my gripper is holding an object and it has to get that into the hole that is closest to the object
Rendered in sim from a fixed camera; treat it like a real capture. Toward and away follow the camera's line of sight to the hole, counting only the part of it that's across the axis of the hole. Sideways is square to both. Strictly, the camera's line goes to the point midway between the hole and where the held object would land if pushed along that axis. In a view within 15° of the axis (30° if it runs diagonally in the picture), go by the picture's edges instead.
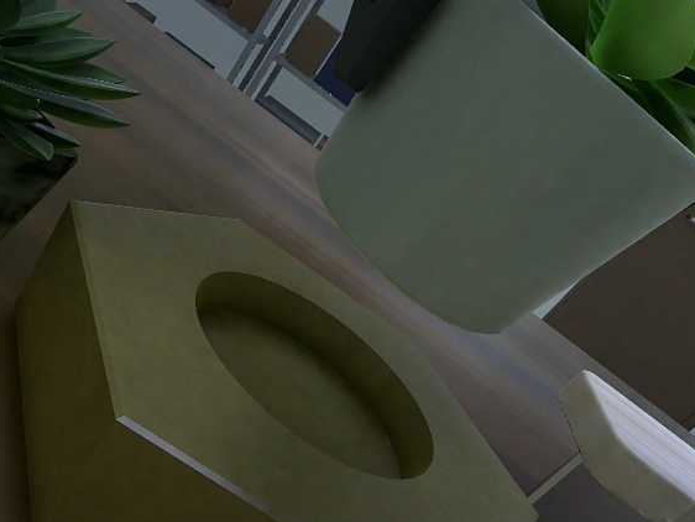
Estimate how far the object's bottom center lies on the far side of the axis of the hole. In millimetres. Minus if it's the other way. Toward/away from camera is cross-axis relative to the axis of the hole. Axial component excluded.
18.9
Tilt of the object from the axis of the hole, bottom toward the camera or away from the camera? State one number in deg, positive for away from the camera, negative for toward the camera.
6
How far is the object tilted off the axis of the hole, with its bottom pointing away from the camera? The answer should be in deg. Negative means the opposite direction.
6
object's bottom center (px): [409, 244]
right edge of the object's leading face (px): [500, 328]
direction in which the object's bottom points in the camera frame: [-0.56, 0.63, 0.54]
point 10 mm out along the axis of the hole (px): [345, 334]
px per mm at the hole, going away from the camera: 1.7
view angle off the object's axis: 73°
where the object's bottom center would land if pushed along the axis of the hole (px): [331, 338]
